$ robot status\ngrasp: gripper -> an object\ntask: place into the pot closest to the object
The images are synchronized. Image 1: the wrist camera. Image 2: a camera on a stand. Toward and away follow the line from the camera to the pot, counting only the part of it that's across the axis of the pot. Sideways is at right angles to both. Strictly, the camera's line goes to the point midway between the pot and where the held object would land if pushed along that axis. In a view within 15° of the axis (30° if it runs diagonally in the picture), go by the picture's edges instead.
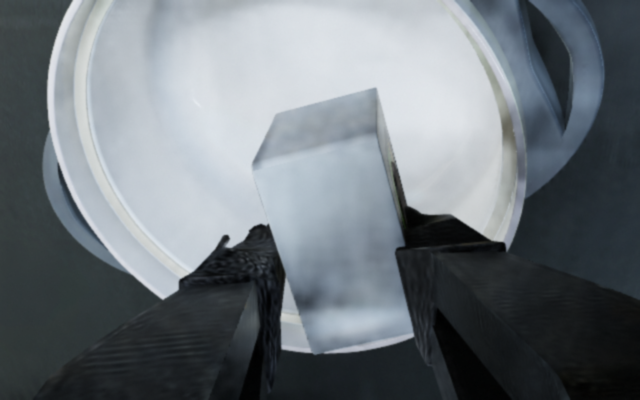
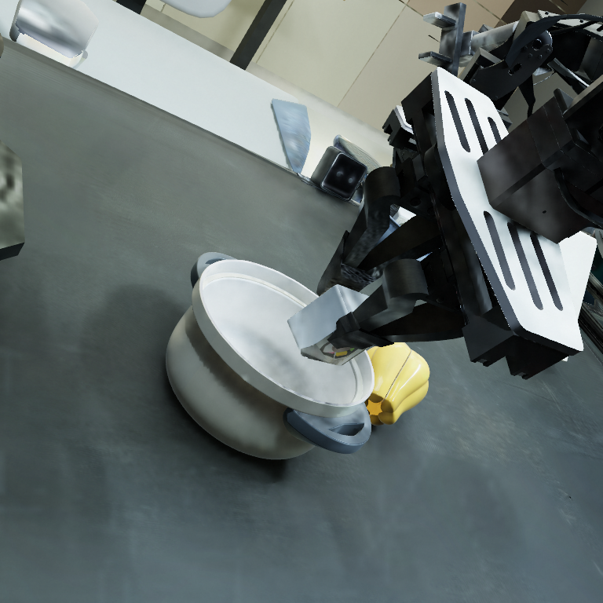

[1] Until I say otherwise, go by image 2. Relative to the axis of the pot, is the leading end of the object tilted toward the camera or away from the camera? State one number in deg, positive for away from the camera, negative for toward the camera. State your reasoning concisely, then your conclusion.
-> Leading end at (313, 344)
10 mm back along its center line: (327, 335)
If it were straight, that would be at (323, 331)
The difference has a component of 0.2 px toward the camera
At about 0.81 px/mm, that's 0.2 / 0.81 = 0.2 mm
Its tail end leans asin(0.2 / 10) = 1° that way, so its leading end points away from the camera
Answer: 1
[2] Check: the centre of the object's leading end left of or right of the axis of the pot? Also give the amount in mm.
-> right, 15.6 mm
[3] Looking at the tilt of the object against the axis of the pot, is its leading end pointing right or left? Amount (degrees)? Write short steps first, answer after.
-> Leading end at (313, 344)
10 mm back along its center line: (327, 335)
If it were straight, that would be at (323, 331)
The difference has a component of 4.8 px right
At about 1.85 px/mm, that's 4.8 / 1.85 = 2.6 mm
Its tail end leans asin(2.6 / 10) = 15° that way, so its leading end points left
Answer: left, 15°
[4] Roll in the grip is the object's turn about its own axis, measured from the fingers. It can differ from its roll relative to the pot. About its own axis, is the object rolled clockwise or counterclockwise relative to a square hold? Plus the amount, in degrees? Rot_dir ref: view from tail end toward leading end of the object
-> counterclockwise, 12°
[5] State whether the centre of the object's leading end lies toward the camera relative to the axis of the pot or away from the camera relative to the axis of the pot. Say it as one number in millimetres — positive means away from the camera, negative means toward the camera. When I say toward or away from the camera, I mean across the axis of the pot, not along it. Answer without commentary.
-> -14.2
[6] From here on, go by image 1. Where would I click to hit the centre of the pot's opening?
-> (272, 169)
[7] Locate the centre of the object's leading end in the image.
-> (349, 181)
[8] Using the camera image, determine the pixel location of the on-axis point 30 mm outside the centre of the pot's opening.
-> (229, 241)
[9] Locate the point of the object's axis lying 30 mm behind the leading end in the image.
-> (344, 237)
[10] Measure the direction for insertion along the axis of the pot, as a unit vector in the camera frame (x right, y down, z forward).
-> [0.24, -0.53, 0.81]
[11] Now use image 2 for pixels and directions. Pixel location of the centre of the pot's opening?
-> (290, 328)
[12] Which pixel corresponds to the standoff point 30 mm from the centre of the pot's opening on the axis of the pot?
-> (319, 290)
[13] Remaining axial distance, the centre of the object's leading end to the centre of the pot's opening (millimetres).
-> 8.3 mm
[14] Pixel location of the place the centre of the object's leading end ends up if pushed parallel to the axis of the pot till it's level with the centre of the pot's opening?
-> (305, 354)
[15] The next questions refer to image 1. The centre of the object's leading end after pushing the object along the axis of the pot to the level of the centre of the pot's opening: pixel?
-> (357, 163)
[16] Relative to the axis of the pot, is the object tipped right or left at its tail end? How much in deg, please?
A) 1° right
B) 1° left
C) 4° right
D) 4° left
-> C
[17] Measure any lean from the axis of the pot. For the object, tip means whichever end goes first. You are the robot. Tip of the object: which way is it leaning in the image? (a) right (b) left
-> b
